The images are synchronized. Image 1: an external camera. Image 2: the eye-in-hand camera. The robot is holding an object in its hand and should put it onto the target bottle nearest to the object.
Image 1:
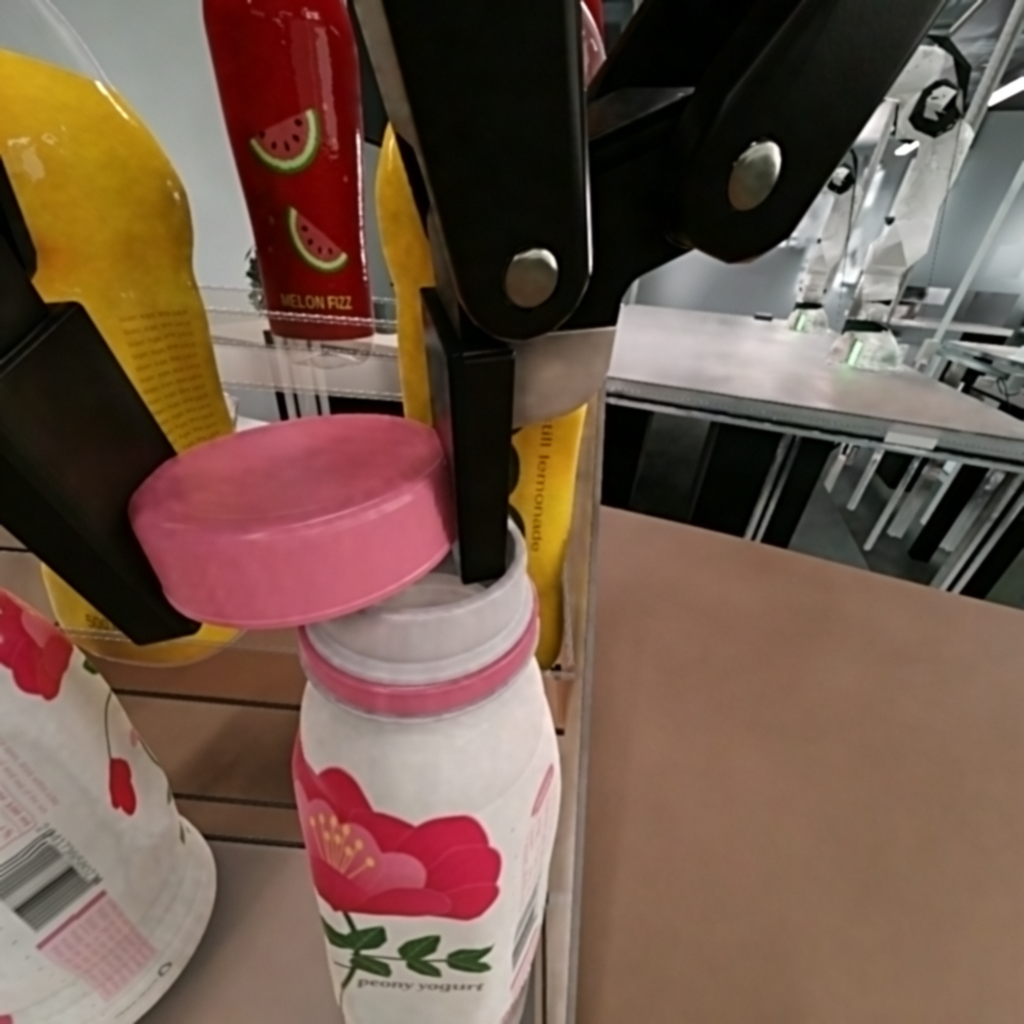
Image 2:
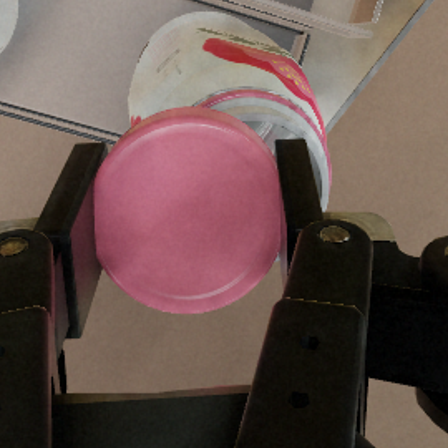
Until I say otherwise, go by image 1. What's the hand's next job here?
Swing the object's tail end 5° to the right, pivoting on its leading end. Move the object 14.0 mm to the right. Then guide it straight on.
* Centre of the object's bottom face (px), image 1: (325, 531)
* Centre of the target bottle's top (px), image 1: (421, 542)
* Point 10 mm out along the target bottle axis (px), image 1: (418, 487)
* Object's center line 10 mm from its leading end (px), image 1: (307, 470)
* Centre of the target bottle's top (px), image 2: (253, 190)
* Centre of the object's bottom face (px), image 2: (190, 200)
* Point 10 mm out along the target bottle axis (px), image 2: (259, 203)
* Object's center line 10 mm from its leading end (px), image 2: (187, 213)
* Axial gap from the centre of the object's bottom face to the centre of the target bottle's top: 3.8 mm
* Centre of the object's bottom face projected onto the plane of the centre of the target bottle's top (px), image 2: (190, 195)
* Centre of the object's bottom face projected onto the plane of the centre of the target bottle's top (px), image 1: (328, 552)
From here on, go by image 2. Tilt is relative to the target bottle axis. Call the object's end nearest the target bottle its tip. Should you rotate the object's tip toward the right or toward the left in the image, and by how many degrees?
Toward the left, 5°
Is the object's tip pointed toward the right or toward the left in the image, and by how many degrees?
Toward the right, 5°
